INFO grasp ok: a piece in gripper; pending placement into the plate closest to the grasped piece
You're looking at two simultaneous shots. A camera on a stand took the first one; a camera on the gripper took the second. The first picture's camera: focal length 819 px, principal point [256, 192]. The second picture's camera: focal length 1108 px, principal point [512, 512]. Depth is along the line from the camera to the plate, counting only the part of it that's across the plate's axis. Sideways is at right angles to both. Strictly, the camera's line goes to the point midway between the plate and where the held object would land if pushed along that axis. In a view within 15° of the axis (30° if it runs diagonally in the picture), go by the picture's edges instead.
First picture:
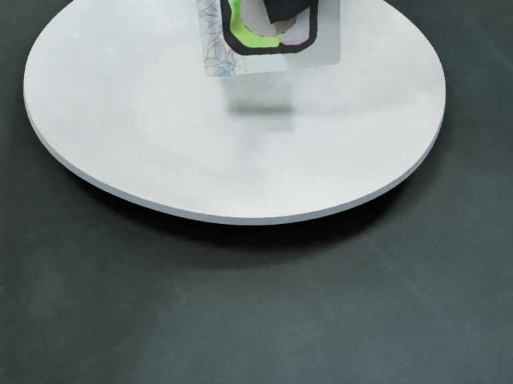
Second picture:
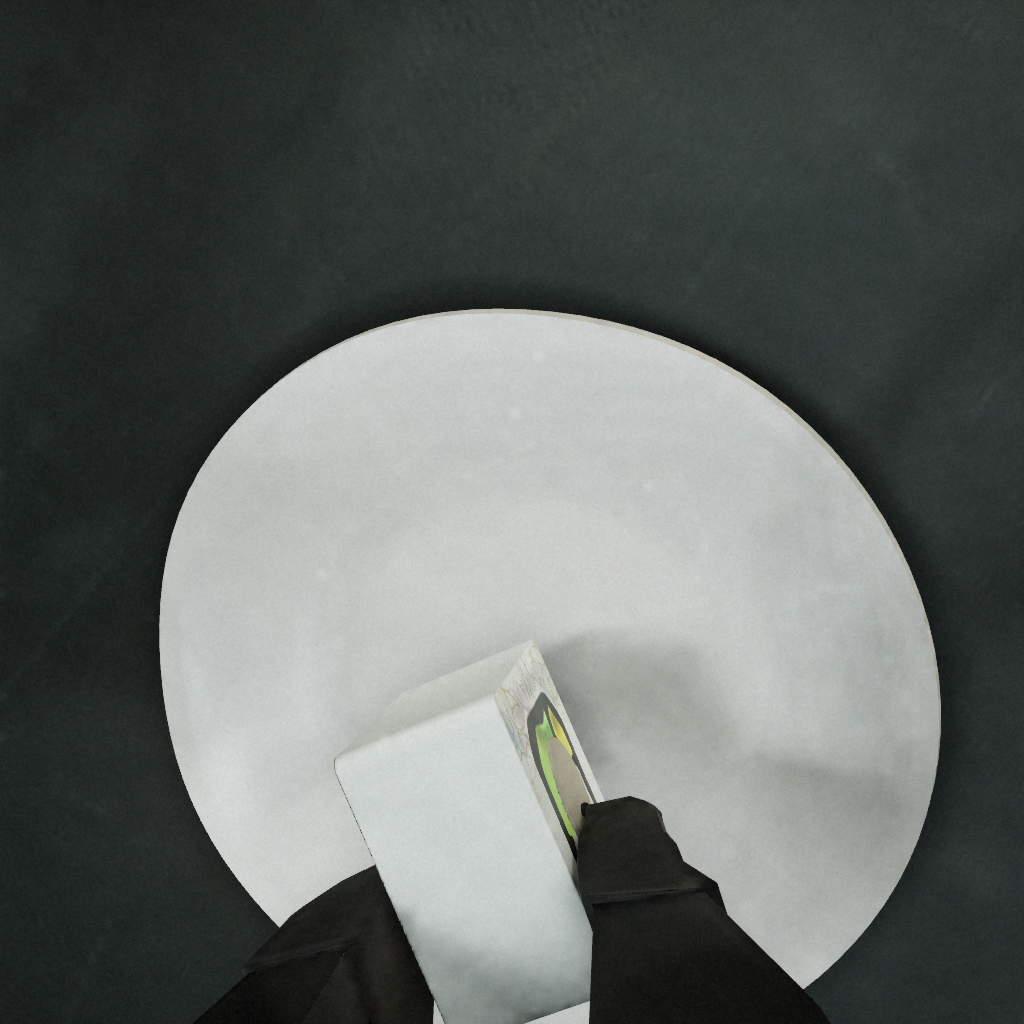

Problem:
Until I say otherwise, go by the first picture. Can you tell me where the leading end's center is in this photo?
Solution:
[269, 53]
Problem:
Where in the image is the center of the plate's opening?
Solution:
[238, 65]
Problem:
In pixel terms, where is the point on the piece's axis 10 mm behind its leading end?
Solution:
[267, 21]
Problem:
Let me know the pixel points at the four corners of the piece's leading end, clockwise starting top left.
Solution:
[203, 43], [328, 31], [340, 64], [206, 78]
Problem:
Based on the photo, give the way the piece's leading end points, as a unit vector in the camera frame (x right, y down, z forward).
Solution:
[0.07, 0.80, 0.60]
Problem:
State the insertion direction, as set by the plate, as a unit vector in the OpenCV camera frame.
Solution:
[-0.06, 0.70, 0.72]
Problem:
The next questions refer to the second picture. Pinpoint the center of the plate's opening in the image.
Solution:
[512, 711]
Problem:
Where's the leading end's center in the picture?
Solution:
[519, 779]
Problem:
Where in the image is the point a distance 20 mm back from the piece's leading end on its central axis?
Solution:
[497, 826]
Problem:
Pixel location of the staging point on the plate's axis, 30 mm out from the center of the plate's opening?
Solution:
[455, 807]
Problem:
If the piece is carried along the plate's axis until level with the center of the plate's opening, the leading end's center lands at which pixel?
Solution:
[527, 763]
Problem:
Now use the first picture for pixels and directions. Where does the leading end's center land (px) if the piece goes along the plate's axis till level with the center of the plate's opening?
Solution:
[268, 68]
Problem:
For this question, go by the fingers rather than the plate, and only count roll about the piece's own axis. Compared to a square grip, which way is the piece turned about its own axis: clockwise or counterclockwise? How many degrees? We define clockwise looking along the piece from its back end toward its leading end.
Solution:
9° counterclockwise
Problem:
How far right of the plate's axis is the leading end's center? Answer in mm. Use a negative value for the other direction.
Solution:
8.7
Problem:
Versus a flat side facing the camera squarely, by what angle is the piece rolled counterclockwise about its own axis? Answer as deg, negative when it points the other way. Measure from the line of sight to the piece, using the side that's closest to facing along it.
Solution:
4
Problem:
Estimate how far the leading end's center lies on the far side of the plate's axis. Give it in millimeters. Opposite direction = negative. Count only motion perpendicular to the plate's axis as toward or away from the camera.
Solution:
-0.4
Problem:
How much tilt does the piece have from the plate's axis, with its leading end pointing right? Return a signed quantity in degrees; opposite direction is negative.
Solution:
8
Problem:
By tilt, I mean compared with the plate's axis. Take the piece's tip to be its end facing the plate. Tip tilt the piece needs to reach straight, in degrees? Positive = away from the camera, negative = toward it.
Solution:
+8°
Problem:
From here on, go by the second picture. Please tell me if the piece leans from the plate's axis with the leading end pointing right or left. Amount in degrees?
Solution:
1° left
